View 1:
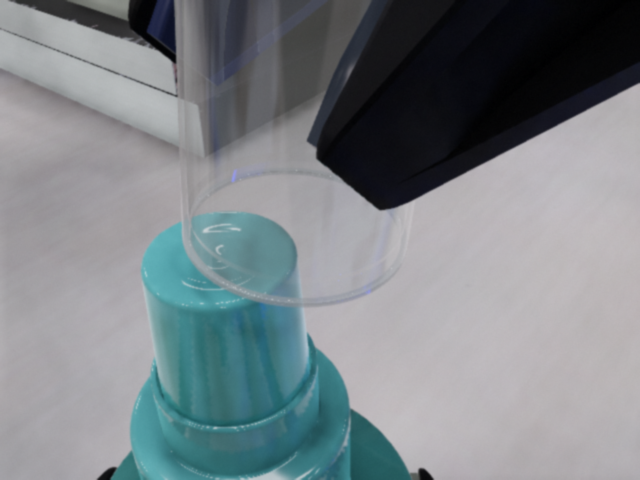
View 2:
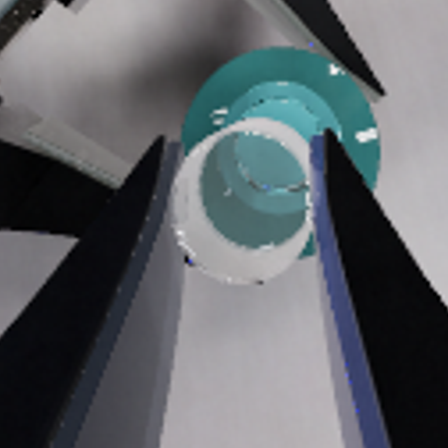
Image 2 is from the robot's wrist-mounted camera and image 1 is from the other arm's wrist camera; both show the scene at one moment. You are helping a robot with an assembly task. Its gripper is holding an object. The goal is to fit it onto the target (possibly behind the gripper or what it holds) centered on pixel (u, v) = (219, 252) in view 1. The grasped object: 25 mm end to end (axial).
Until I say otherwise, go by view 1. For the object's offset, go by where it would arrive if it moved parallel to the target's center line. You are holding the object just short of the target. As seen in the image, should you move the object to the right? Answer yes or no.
No

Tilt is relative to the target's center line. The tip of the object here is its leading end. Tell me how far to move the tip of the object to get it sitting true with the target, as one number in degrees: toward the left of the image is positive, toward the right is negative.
-5°

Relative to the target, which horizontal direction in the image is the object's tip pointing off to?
Left

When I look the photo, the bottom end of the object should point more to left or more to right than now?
right
